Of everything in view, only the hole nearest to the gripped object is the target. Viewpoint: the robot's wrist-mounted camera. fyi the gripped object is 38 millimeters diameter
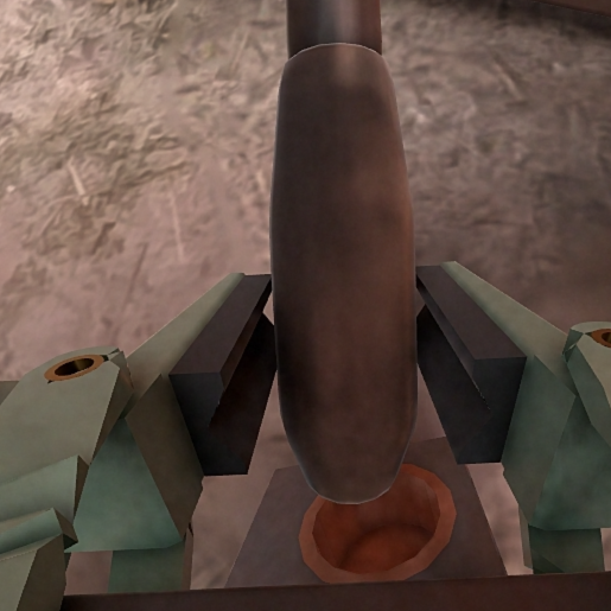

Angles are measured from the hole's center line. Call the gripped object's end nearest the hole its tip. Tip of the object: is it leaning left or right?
Left.

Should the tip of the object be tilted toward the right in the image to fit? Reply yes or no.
yes

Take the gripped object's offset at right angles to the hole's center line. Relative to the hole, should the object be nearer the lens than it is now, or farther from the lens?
Nearer

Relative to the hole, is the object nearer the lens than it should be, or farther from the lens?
Farther

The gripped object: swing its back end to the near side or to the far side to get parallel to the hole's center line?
far side

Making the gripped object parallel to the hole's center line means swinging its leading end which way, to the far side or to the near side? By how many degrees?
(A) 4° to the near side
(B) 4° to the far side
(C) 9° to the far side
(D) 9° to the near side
A

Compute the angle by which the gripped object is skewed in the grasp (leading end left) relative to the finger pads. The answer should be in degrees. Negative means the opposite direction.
1
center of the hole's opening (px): (374, 513)
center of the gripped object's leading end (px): (351, 474)
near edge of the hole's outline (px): (393, 568)
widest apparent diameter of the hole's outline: 131 px
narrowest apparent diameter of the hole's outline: 97 px
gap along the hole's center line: 16.4 mm
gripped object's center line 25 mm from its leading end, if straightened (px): (327, 405)
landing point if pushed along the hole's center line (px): (365, 515)
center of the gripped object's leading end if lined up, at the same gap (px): (360, 473)
